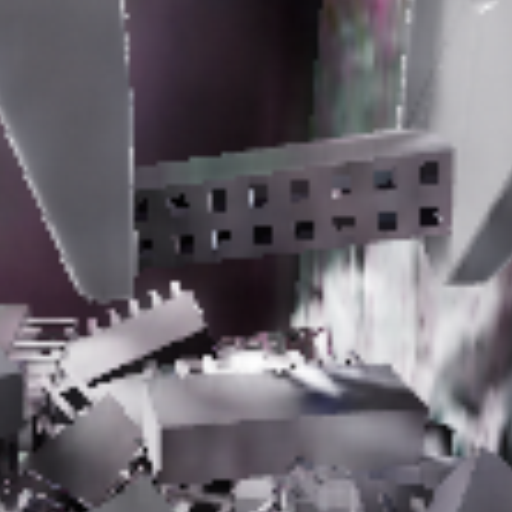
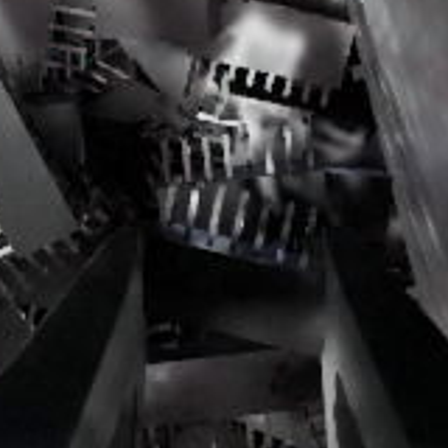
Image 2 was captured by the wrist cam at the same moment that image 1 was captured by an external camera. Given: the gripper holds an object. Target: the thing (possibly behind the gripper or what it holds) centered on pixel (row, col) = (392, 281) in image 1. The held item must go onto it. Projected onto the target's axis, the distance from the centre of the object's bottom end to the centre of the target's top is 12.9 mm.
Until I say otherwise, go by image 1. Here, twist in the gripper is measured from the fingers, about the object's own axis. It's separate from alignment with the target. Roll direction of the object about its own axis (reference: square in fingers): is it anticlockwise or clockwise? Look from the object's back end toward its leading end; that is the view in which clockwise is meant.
clockwise
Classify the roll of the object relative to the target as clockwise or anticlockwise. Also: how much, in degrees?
18 degrees clockwise
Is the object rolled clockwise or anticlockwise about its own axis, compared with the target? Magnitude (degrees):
18 degrees clockwise
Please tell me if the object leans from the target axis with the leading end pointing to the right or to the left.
right
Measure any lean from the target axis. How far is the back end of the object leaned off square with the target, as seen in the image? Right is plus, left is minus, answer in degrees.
-9°
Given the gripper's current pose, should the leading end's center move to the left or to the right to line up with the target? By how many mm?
0 mm
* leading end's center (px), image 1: (287, 225)
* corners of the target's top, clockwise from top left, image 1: (142, 378), (388, 361), (431, 408), (158, 428)
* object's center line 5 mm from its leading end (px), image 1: (281, 150)
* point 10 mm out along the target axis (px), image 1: (291, 266)
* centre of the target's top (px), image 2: (244, 212)
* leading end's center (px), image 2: (245, 254)
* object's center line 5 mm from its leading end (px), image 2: (239, 271)
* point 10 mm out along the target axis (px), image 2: (248, 244)
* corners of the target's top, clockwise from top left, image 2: (156, 187), (324, 168), (331, 236), (164, 255)
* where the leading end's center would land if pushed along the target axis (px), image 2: (240, 211)
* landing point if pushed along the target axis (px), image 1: (275, 392)
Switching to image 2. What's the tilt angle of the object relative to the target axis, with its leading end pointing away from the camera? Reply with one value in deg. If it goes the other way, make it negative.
+4
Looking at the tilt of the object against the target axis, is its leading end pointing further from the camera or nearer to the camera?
further
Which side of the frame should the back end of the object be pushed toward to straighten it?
Right
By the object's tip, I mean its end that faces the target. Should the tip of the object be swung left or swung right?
It should be swung left.
